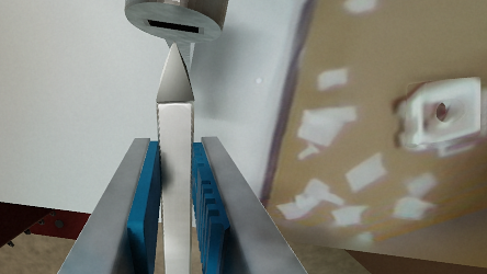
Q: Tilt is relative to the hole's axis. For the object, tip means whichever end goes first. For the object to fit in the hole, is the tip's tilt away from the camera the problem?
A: No
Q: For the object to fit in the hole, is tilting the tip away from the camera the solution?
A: Yes
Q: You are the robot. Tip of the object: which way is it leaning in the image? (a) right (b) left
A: b
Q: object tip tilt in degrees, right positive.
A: -11
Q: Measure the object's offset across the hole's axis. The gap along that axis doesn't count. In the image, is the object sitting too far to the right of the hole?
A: Yes
